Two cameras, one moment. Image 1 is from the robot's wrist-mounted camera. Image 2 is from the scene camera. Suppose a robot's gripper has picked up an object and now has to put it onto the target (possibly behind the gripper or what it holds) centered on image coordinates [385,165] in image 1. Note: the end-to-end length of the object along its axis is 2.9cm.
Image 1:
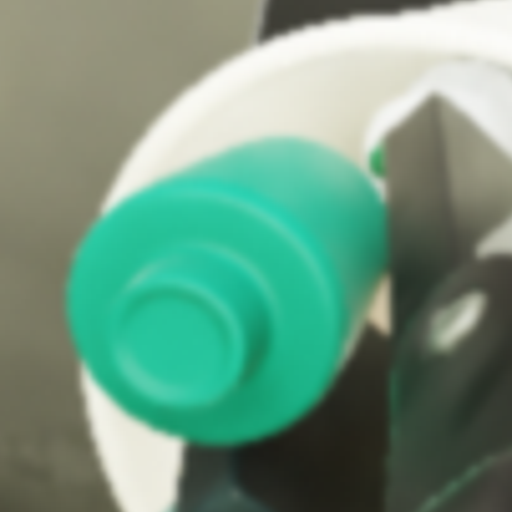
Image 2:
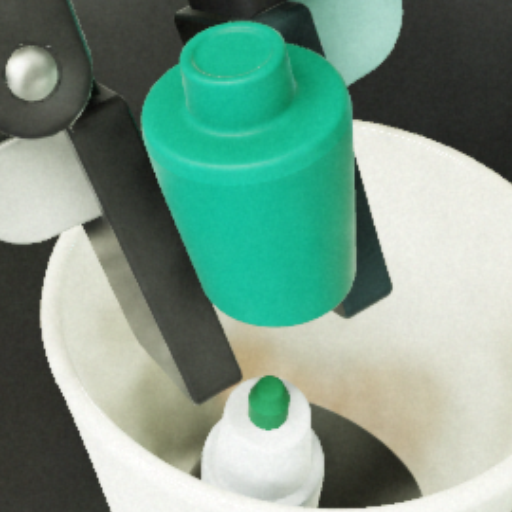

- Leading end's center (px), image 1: (293, 231)
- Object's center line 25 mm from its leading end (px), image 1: (184, 320)
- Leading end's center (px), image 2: (276, 271)
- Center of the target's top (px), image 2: (269, 384)
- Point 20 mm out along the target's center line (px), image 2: (272, 272)
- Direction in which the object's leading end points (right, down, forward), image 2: [0.22, 0.63, 0.74]
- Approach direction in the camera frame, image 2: [0.08, 0.67, 0.74]
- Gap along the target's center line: 19.7 mm
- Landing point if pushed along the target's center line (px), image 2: (274, 382)
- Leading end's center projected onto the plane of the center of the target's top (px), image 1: (380, 169)
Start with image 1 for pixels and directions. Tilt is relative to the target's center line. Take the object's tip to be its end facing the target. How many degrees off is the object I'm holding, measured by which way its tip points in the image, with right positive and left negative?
-7°
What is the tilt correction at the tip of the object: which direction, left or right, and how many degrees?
Right, 7°
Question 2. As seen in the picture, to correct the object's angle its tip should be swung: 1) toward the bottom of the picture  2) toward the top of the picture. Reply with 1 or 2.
2
